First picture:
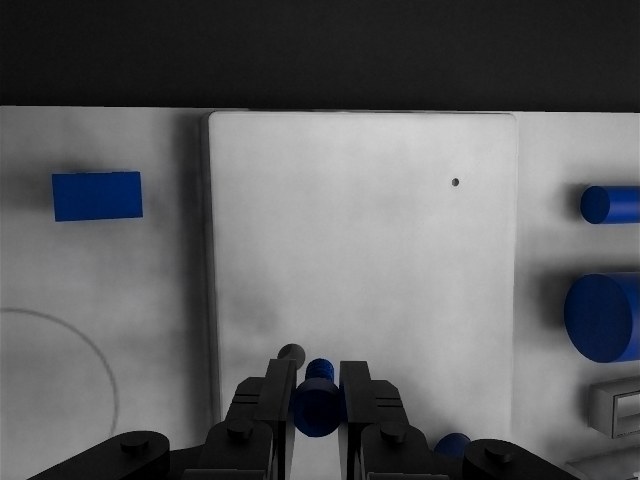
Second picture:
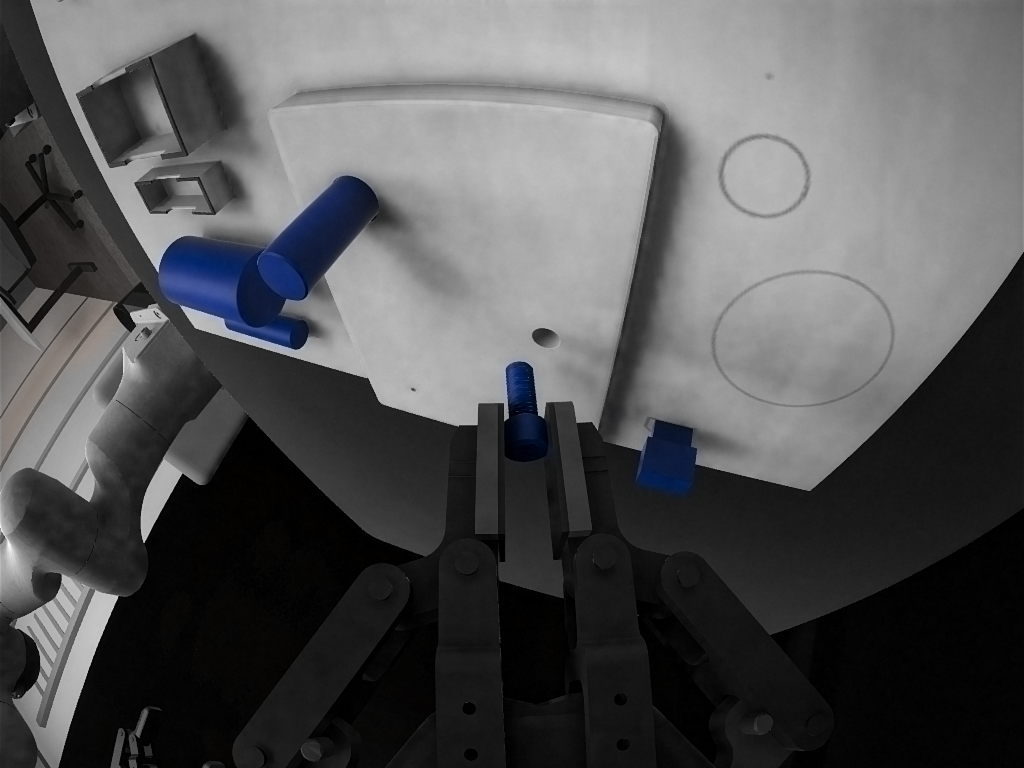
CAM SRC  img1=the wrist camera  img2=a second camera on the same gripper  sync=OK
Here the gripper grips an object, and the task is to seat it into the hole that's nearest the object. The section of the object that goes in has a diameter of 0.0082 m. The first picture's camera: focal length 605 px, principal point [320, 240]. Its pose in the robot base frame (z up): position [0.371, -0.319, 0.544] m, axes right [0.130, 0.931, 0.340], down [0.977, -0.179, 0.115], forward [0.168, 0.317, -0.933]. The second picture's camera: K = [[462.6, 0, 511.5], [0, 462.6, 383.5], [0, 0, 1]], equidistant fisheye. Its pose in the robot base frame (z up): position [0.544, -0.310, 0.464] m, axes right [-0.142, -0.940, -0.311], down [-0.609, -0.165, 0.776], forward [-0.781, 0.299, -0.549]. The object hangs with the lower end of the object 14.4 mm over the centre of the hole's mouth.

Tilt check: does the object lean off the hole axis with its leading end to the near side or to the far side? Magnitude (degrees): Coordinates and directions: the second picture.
7 degrees to the far side
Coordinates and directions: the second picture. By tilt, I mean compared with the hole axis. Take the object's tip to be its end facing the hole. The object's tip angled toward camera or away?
away
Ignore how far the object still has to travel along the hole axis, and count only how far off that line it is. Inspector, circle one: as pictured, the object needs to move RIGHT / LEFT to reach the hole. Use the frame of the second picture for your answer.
Right
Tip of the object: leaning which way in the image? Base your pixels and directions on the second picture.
Left
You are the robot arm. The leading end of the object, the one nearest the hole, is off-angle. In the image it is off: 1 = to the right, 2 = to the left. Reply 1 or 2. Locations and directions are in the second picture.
2
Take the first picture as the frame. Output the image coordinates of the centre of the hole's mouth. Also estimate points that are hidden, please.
[291, 357]
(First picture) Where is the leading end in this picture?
[320, 371]
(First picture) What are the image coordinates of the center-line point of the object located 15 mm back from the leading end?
[318, 392]
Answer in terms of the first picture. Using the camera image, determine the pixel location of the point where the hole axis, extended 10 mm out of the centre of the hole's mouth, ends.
[301, 368]
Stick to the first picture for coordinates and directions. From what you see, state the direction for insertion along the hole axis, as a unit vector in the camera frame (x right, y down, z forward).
[-0.34, -0.11, 0.93]
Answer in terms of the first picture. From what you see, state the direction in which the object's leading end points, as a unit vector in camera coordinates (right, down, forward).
[0.03, -0.16, 0.99]
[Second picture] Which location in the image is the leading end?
[519, 369]
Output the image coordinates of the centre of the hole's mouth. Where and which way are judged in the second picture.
[546, 338]
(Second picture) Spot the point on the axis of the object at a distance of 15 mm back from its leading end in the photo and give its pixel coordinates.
[523, 411]
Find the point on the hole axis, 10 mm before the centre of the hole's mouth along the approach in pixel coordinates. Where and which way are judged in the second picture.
[537, 362]
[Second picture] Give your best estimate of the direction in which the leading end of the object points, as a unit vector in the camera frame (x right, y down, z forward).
[-0.06, -0.79, 0.61]
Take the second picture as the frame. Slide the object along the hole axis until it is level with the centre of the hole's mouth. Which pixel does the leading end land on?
[533, 335]
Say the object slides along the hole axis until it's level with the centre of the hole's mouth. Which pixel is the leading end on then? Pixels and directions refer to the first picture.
[304, 356]
